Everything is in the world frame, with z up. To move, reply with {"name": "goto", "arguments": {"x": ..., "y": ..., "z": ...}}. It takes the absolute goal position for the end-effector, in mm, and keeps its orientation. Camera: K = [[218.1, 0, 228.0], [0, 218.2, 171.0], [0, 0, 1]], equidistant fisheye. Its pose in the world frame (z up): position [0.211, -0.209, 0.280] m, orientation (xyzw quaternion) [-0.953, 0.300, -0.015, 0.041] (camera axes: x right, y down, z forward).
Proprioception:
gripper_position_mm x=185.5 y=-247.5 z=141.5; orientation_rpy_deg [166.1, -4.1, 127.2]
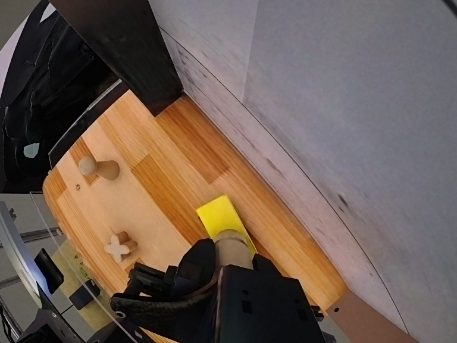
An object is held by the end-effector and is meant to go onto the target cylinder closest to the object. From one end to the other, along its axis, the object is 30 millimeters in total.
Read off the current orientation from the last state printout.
[166.1, -4.1, 127.2]
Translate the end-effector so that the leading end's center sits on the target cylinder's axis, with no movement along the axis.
{"name": "goto", "arguments": {"x": 185.7, "y": -247.5, "z": 141.5}}
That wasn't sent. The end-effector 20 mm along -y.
{"name": "goto", "arguments": {"x": 185.5, "y": -267.5, "z": 141.5}}
